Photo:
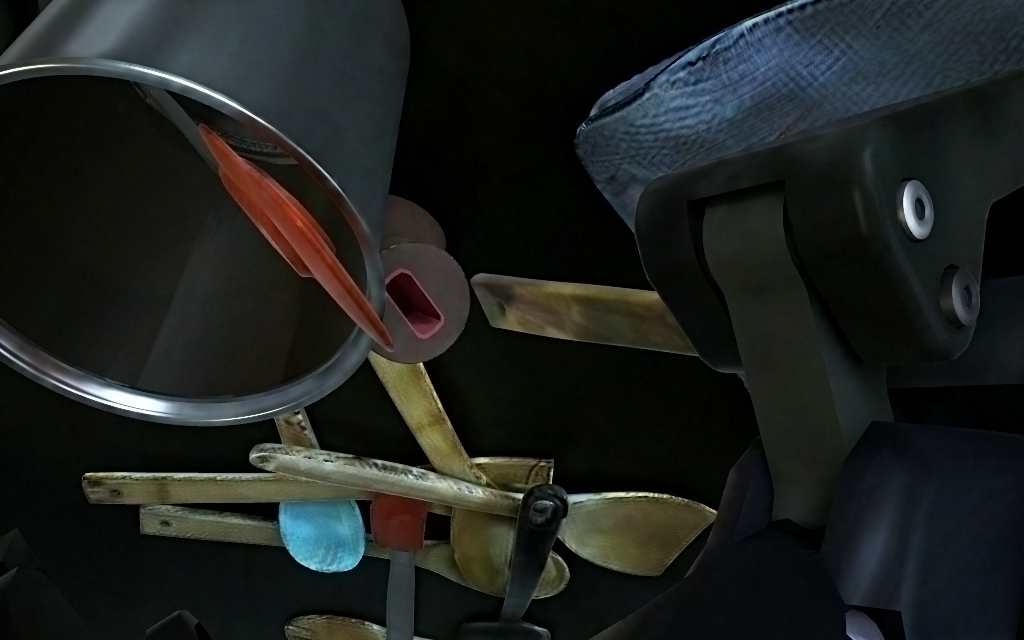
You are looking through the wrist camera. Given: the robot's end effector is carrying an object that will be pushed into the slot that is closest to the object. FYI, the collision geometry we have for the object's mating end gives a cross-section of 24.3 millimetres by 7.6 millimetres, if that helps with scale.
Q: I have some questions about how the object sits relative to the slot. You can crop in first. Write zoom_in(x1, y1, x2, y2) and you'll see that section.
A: zoom_in(280, 70, 600, 390)
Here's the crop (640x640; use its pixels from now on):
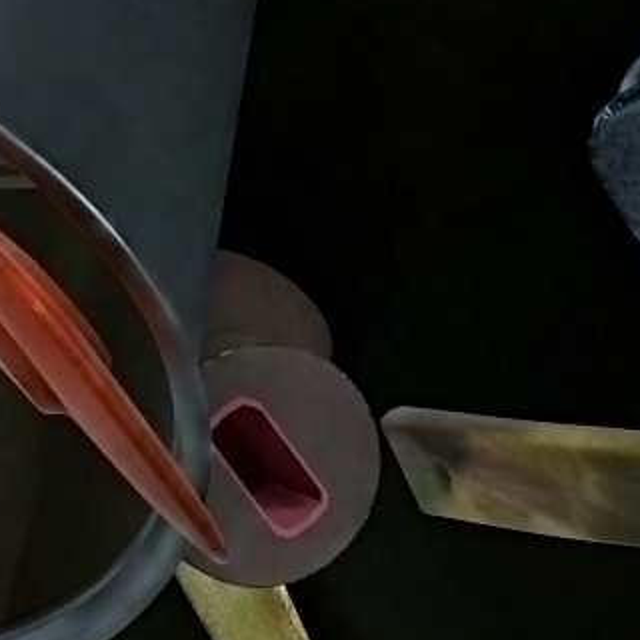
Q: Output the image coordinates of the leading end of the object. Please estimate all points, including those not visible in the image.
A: [410, 459]
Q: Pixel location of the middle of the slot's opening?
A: [267, 467]
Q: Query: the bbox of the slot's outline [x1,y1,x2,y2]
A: [211, 406, 321, 529]
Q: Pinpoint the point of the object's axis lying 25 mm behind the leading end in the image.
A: [461, 465]
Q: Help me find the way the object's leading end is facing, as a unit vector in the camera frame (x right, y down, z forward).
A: [-0.43, -0.07, 0.90]
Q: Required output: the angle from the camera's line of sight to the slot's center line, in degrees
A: 21
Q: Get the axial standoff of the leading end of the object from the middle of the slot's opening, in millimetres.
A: 22.4
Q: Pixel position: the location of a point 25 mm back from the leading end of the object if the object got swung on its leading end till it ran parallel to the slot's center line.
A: [460, 475]
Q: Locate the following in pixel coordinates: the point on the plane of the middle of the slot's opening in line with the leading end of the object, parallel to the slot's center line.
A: [370, 447]
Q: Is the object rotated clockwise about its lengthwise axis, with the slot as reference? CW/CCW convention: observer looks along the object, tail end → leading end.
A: Yes
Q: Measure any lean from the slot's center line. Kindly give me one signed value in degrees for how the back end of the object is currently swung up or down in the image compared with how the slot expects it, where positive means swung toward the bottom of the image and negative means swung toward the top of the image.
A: -5°
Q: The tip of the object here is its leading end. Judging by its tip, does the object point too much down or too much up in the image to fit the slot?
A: down
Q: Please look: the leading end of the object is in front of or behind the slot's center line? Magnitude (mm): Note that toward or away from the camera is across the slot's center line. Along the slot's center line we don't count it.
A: 21.4 mm behind
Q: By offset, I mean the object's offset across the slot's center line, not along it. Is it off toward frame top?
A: Yes
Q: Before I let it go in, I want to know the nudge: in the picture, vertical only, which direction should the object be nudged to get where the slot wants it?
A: Down
